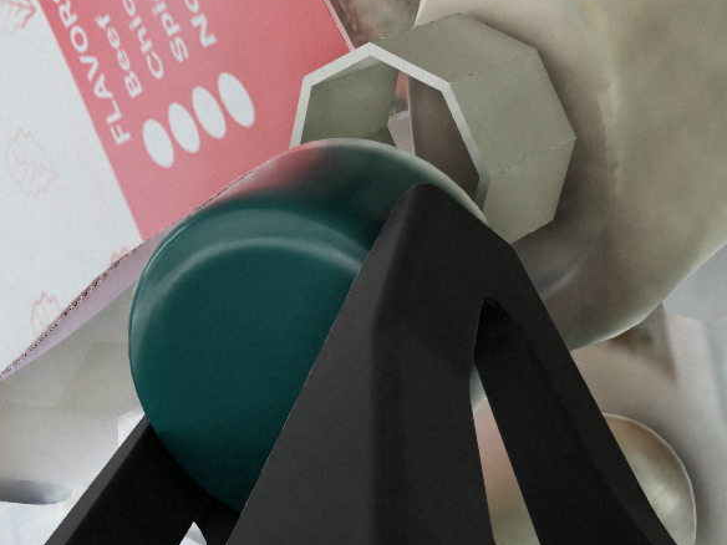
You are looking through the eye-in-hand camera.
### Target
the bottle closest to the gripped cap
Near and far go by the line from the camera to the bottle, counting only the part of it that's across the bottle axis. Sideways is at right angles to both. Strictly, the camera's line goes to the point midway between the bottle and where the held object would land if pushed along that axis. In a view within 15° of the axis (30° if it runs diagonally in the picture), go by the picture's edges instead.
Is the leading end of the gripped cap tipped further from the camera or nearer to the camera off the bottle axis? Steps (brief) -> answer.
Leading end at [359, 292]
20 mm back along its center line: [288, 366]
If it were straight, that would be at [236, 355]
The difference has a component of 35.5 px nearer to the camera
At about 6.7 px/mm, that's 35.5 / 6.7 = 5.3 mm
Its rear end leans asin(5.3 / 20) = 15° that way, so its leading end points further from the camera
=> further
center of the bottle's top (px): [383, 169]
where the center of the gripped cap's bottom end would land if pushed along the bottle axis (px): [419, 261]
